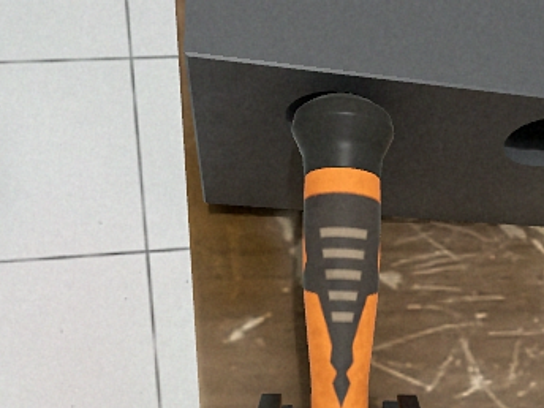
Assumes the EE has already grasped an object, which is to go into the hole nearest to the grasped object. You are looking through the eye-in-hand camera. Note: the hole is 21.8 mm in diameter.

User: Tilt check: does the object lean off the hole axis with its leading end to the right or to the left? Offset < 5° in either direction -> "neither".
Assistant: neither
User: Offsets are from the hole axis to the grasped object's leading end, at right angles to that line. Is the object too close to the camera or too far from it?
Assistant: Too close
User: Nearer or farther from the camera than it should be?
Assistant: nearer
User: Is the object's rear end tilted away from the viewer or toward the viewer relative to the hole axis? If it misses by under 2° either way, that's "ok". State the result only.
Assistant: away
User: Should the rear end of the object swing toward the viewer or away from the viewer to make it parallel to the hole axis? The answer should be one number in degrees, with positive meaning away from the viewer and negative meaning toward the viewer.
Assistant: -9
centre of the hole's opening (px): [335, 121]
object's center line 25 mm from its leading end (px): [341, 223]
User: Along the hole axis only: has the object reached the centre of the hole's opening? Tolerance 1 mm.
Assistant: yes
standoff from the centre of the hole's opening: 0.8 mm
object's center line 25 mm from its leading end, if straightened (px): [345, 216]
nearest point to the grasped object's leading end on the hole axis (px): [335, 124]
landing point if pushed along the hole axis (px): [343, 96]
